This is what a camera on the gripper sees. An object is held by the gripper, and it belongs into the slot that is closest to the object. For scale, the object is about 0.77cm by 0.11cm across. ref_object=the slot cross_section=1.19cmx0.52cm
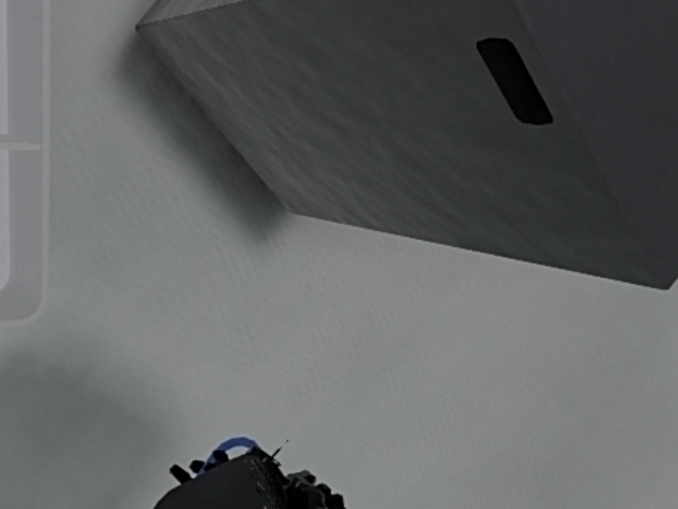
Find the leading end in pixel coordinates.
[254, 440]
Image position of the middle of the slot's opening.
[515, 83]
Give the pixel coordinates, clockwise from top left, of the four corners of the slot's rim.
[471, 39], [509, 35], [557, 125], [520, 124]
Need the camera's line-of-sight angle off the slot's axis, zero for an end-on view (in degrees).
59°
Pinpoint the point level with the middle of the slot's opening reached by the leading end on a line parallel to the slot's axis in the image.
[499, 140]
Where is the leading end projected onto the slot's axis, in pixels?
[238, 421]
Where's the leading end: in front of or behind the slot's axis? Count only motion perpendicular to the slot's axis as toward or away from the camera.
behind
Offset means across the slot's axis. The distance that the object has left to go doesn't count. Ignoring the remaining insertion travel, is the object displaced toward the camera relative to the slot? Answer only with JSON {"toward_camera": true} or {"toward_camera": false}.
{"toward_camera": false}
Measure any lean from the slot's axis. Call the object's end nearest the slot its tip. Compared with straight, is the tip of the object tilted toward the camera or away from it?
The tip is tilted 4° toward the camera.
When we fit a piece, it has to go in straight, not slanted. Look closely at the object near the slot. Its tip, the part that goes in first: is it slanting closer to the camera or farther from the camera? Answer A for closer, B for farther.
A
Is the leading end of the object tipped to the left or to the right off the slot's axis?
left
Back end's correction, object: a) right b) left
b
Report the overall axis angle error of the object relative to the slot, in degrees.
6°
